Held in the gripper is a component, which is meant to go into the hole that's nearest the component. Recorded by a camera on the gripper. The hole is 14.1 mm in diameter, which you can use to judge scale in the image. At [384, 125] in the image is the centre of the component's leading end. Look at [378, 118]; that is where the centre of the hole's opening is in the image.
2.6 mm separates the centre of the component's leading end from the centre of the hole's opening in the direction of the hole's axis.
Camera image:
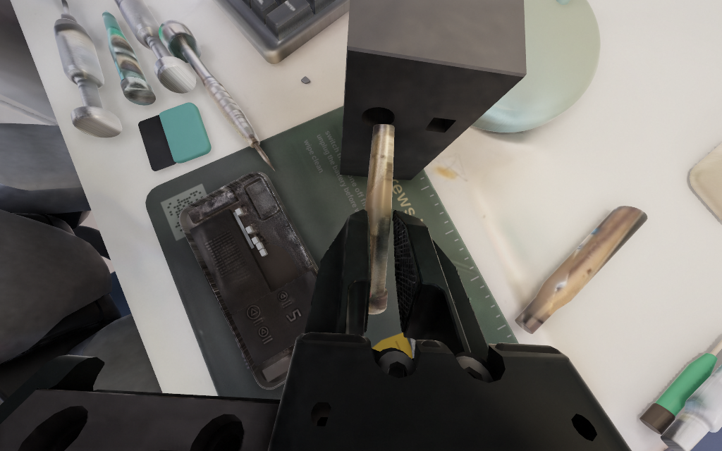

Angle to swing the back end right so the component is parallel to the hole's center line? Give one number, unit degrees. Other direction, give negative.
1

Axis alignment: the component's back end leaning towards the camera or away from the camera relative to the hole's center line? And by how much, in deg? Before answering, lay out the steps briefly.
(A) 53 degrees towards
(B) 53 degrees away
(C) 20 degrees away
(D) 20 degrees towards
If it were straight, the component would be seen about 59° from end-on
It's seen about 79° from end-on
Its back end leans 79 - 59 = 20° away from the camera, so its leading end points towards the camera
=> C

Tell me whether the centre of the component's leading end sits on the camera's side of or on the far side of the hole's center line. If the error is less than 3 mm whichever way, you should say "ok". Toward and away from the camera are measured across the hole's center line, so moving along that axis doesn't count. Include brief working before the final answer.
Leading end at [384, 125], hole at [378, 118]
Gap along the axis ≈ 2.6 mm
Pushed straight in, it lands at [384, 120]
Its miss has a component of 2.2 px away from the camera
Scale that way ≈ 1.4 px/mm
Offset = 2.2 / 1.4 = 1.6 mm
=> ok
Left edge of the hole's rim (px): [361, 117]
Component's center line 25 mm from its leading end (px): [379, 184]
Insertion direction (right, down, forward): [0.05, -0.99, 0.11]
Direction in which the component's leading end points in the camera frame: [0.05, -0.97, -0.24]
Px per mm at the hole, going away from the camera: 1.4
